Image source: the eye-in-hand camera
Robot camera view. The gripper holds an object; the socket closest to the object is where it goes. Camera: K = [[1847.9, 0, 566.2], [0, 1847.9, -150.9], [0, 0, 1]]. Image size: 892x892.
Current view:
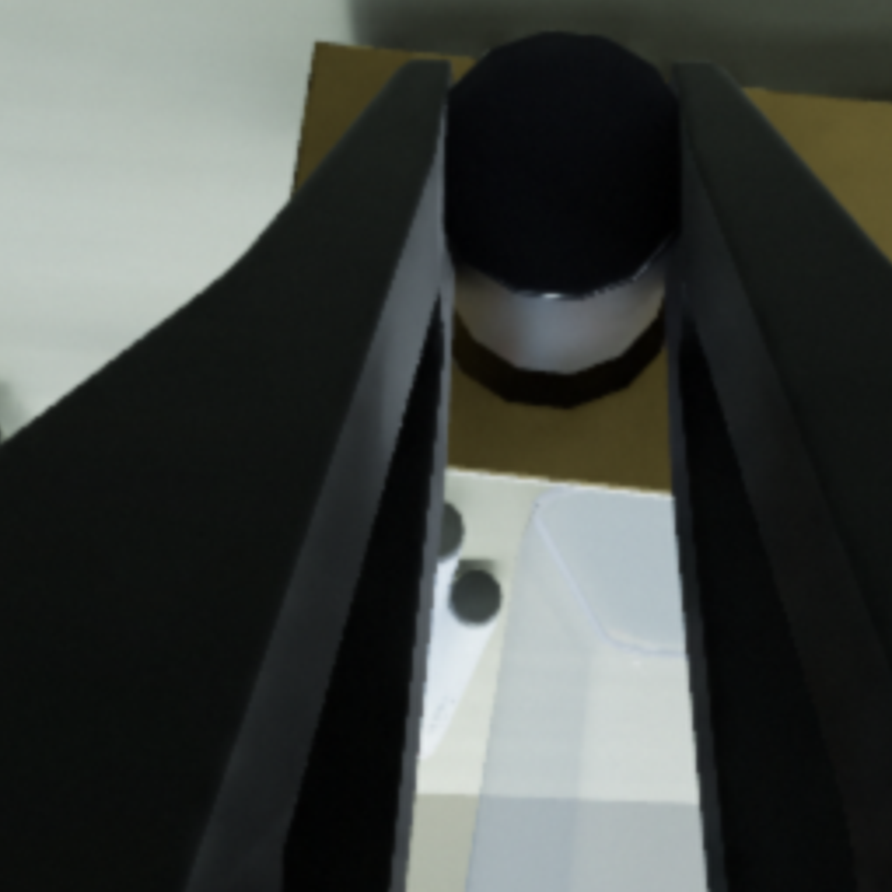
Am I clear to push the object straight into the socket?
Yes. It's lined up and straight, so push it straight in.

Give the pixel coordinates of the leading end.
(556, 255)

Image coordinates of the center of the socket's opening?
(553, 268)

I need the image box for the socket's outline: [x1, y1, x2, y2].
[419, 134, 688, 407]

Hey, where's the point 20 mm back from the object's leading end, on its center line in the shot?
(558, 219)

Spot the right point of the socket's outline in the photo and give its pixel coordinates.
(689, 268)

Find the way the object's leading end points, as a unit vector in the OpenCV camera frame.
[-0.01, 0.33, 0.94]

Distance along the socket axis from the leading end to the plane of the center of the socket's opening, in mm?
Can't tell exactly from nearly end-on: roughly 0 to 11 mm. A side view would settle it.

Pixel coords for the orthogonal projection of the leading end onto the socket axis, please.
(553, 255)

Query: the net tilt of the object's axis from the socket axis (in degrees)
0.6
